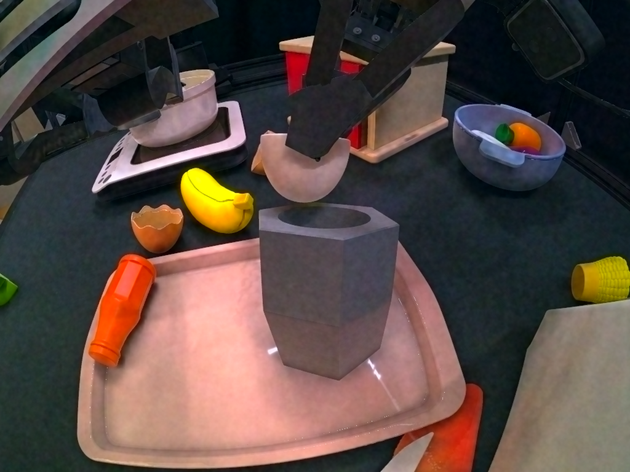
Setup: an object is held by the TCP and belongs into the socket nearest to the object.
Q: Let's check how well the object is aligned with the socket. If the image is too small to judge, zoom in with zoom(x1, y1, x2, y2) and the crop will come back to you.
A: zoom(180, 70, 400, 290)
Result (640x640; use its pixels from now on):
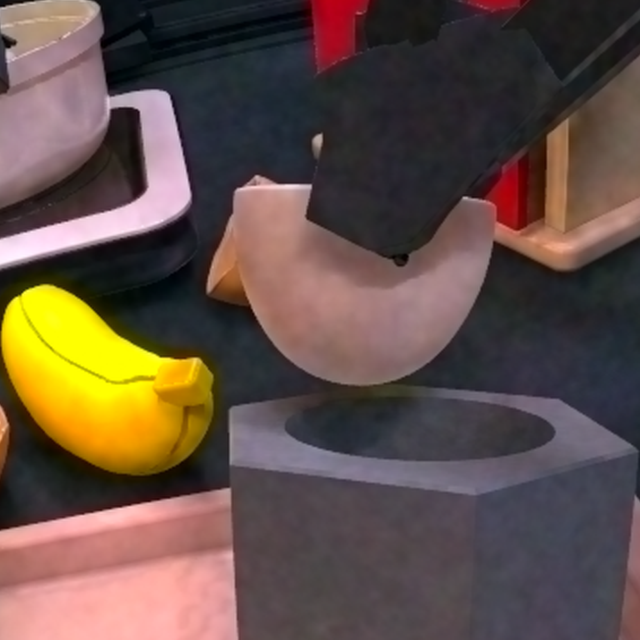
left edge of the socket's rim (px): (285, 422)
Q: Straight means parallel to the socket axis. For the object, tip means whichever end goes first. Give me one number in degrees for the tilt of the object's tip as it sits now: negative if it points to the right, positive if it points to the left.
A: +3°
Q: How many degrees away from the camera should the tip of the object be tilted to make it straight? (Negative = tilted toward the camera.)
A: 3°
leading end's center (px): (354, 383)
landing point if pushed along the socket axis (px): (354, 410)
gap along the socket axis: 4.3 mm
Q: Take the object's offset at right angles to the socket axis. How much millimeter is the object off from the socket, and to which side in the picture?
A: 9.9 mm to the left
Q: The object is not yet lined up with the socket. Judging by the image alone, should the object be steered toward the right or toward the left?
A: Toward the right
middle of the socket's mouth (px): (420, 424)
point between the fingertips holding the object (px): (369, 263)
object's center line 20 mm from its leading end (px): (362, 253)
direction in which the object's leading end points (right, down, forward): [-0.07, 0.97, 0.25]
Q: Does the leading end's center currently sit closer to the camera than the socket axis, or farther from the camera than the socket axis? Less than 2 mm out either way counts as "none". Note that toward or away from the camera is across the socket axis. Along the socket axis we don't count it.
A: farther
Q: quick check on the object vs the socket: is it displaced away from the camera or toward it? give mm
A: away from the camera, 8.4 mm
